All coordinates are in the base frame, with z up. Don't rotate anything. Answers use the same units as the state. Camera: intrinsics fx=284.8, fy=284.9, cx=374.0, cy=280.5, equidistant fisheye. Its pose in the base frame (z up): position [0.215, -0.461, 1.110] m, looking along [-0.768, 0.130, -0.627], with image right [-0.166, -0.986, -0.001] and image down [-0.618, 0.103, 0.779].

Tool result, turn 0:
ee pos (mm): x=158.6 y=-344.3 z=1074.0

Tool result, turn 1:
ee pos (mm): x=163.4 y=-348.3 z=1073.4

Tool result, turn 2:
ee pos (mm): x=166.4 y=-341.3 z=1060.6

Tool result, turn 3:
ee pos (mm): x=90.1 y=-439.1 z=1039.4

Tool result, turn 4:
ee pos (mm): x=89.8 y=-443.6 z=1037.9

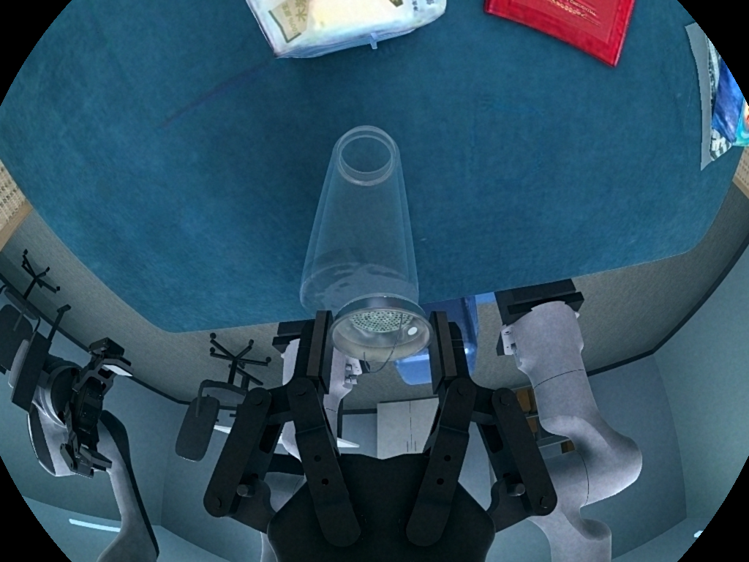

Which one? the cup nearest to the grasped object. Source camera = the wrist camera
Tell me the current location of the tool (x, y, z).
x=89.8 y=-443.6 z=1037.9
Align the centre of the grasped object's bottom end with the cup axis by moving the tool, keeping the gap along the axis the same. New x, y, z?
x=88.2 y=-431.2 z=1037.9
